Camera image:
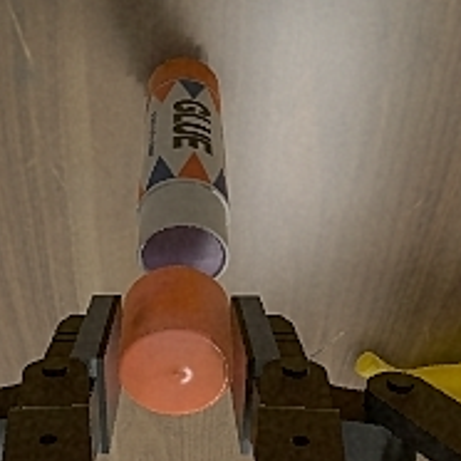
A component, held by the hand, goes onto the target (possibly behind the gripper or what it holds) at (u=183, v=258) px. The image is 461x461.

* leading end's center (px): (176, 311)
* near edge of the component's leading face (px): (177, 265)
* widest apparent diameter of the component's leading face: 107 px
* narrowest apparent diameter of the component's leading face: 88 px
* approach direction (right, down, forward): [0.02, -0.73, 0.68]
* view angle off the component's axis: 34°
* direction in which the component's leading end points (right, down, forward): [0.02, -0.55, 0.83]
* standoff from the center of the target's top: 17 mm
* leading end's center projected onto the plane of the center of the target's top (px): (177, 266)

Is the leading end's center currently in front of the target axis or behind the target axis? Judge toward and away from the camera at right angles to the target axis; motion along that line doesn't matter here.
behind

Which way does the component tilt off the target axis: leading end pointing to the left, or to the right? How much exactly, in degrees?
0°

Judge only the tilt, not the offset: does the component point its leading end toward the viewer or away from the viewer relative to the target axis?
away

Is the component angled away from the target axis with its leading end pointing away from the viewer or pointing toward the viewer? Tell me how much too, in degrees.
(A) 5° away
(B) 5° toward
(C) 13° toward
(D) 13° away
D
